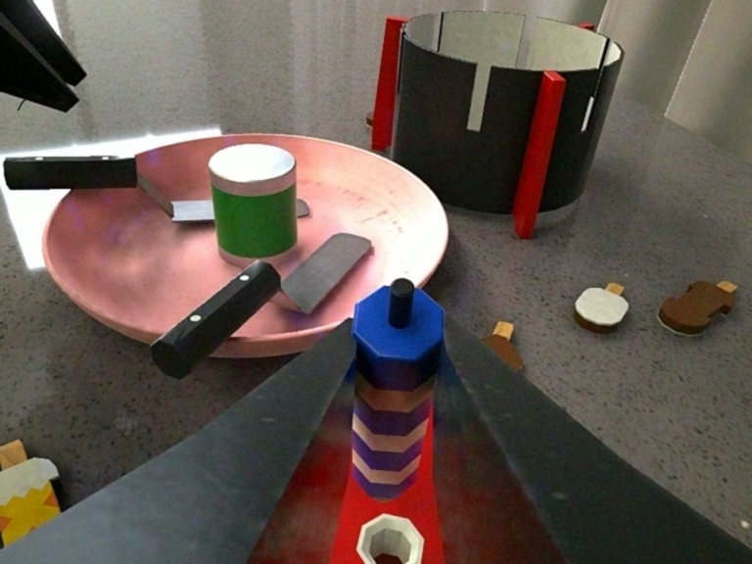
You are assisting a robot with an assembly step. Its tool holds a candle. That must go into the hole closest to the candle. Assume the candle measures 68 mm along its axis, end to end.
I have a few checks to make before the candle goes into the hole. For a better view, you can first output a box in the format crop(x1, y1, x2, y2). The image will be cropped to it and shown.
crop(200, 284, 480, 564)
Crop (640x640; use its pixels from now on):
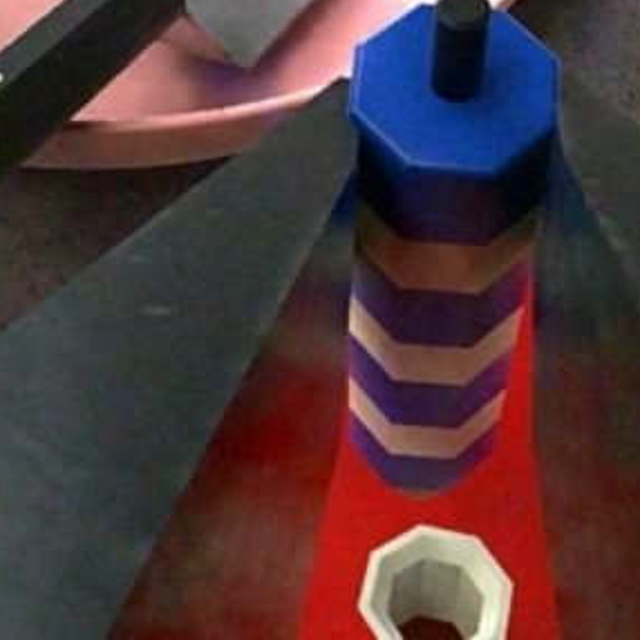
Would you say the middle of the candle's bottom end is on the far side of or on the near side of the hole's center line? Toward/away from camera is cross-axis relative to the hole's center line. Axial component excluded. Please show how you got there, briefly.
Lower end at x=417, y=467, hole at x=436, y=595
Gap along the axis ≈ 14.1 mm
Pushed straight in, it lands at x=407, y=554
Its miss has a component of 37.0 px to the far side
Scale that way ≈ 9.64 px/mm
Offset = 37.0 / 9.64 = 3.8 mm
=> Far side
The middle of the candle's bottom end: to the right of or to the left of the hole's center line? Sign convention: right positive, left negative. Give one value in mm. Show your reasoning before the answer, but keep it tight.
Lower end at x=417, y=467, hole at x=436, y=595
Gap along the axis ≈ 14.1 mm
Pushed straight in, it lands at x=407, y=554
Its miss has a component of 33.8 px left
Scale that way ≈ 10.4 px/mm
Offset = 33.8 / 10.4 = 3.2 mm
=> -3.2
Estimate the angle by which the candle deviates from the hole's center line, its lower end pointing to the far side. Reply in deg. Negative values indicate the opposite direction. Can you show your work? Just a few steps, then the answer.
If it were straight, the candle would be seen about 35° from end-on
It's seen about 20° from end-on
Its top leans 35 - 20 = 15° to the near side, so its lower end points to the far side
=> 15
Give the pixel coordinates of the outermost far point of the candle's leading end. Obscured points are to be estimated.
x=422, y=433
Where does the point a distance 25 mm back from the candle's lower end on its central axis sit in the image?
x=429, y=351
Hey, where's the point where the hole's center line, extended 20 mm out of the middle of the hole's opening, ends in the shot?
x=454, y=470
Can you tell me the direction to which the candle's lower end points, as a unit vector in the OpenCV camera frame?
[-0.03, 0.63, 0.78]
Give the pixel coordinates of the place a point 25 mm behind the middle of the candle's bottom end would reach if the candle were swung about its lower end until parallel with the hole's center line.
x=439, y=282
